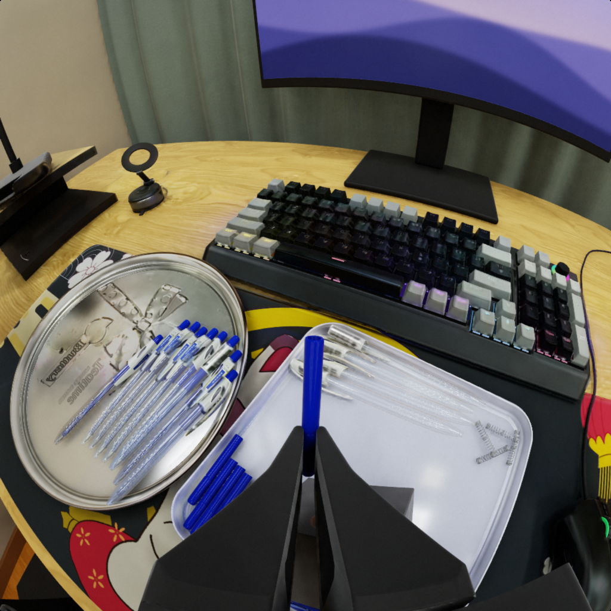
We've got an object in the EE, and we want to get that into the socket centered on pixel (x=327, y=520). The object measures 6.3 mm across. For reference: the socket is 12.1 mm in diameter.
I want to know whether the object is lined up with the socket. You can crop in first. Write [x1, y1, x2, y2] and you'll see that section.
[220, 400, 370, 550]
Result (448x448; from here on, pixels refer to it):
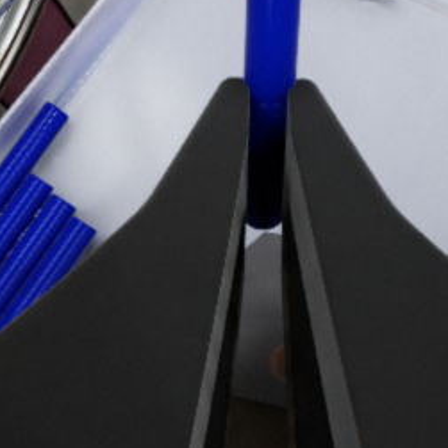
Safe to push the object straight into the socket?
Not yet. Tilt the object's tail end 5.3 degrees left and 18.1 degrees farther from the camera, pivoting on its leading end. Shift the object 6.5 mm right and 7.1 mm closer to the camera. Then slide it straight in.
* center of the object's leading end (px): (262, 219)
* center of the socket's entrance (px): (321, 359)
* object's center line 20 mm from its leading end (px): (268, 100)
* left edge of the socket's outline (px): (274, 362)
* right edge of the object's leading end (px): (285, 219)
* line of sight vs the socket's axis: 55.3 degrees
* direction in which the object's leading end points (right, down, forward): [-0.03, 0.98, 0.19]
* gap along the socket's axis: 19.0 mm
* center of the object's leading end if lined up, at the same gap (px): (316, 239)
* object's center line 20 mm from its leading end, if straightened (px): (253, 78)
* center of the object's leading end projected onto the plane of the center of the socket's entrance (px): (270, 335)
